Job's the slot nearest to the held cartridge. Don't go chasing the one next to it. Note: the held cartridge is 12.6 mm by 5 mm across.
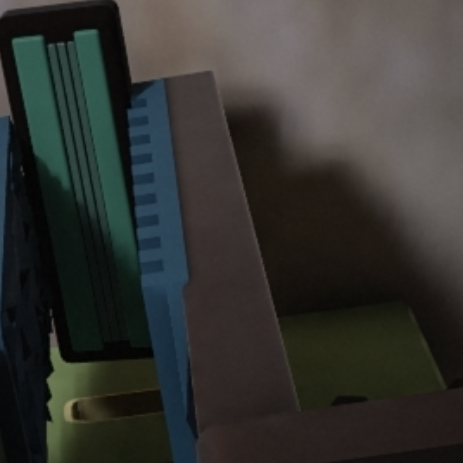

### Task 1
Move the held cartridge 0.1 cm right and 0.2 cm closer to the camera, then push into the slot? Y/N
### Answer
No. That move goes the wrong way. Tilt the held cartridge's rear end 4° farther from the camera, pivoting on its leading end. Twist it 11° counterclockwise, as seen from its rear end. Move the held cartridge 0.1 cm right and 0.2 cm farther from the camera. Then guide it straight in.
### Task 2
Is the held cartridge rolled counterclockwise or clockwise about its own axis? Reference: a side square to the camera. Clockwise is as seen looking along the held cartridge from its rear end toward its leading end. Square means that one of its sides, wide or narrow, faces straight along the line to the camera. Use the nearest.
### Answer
clockwise
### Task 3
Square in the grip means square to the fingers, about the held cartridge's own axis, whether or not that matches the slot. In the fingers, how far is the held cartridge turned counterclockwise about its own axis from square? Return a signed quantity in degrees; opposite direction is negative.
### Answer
-10
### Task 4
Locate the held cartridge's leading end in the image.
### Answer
(119, 354)
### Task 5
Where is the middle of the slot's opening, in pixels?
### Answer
(131, 404)
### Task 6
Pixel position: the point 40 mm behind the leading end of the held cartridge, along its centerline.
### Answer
(54, 7)
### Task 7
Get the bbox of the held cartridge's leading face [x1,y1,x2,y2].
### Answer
[59, 340, 178, 368]
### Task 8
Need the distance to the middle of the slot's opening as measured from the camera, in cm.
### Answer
20.7 cm
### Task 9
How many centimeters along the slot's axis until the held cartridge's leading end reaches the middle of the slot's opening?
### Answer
0.7 cm
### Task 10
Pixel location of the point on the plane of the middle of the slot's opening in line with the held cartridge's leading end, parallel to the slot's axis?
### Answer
(128, 411)
